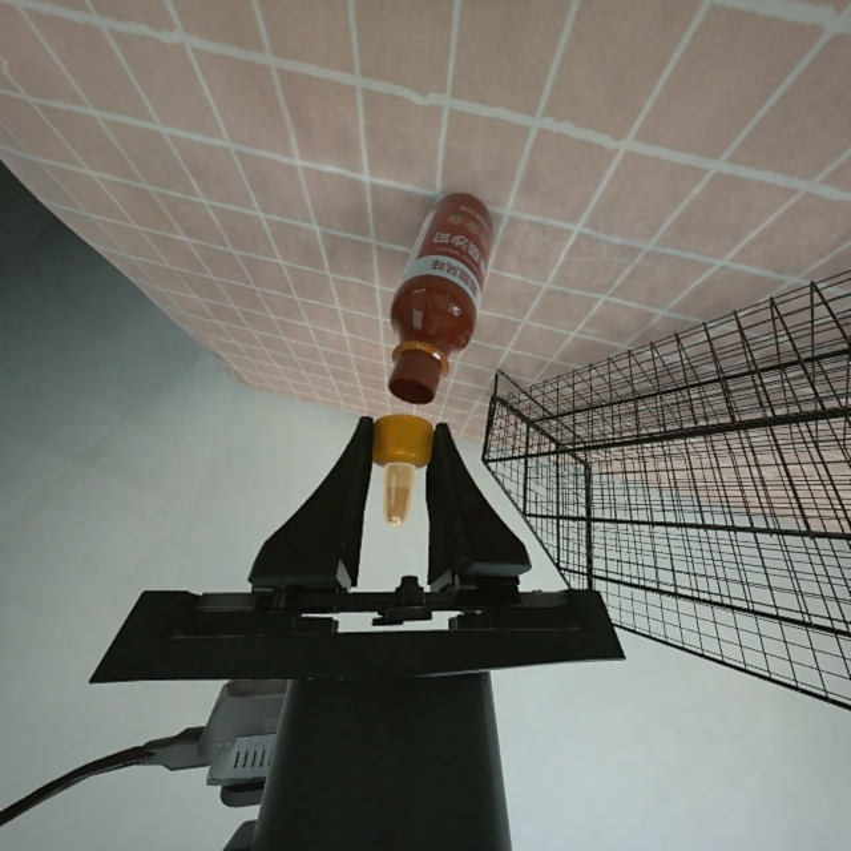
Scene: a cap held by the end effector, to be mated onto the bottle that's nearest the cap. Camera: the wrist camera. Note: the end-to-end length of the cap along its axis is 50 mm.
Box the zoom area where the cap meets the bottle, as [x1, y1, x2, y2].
[240, 360, 480, 600]
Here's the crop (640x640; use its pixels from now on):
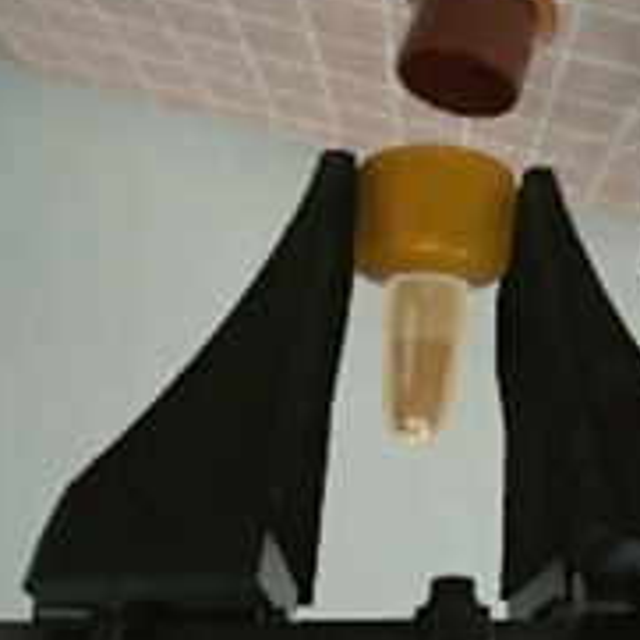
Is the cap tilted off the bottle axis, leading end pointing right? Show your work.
Leading end at (436, 178)
30 mm back along its center line: (427, 328)
If it were straight, that would be at (393, 323)
The difference has a component of 33.5 px right
At about 5.44 px/mm, that's 33.5 / 5.44 = 6.2 mm
Its rear end leans asin(6.2 / 30) = 12° that way, so its leading end points left
=> no
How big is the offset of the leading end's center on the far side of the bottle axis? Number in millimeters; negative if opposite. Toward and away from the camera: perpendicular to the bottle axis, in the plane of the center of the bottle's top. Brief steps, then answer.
Leading end at (436, 178), bottle at (456, 85)
Gap along the axis ≈ 12.7 mm
Pushed straight on, it lands at (452, 125)
Its miss has a component of 39.3 px to the far side
Scale that way ≈ 2.46 px/mm
Offset = 39.3 / 2.46 = 16.0 mm
=> 16.0
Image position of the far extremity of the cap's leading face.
(428, 207)
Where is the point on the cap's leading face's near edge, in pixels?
(447, 143)
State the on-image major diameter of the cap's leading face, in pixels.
160 px
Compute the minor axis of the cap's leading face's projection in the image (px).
65 px
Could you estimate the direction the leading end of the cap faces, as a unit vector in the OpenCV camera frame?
[0.02, -0.91, 0.41]
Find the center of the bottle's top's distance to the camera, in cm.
12.8 cm
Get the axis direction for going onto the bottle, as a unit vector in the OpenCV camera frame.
[0.23, -0.88, 0.42]
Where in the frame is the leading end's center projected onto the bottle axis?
(438, 143)
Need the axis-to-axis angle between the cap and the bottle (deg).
12°
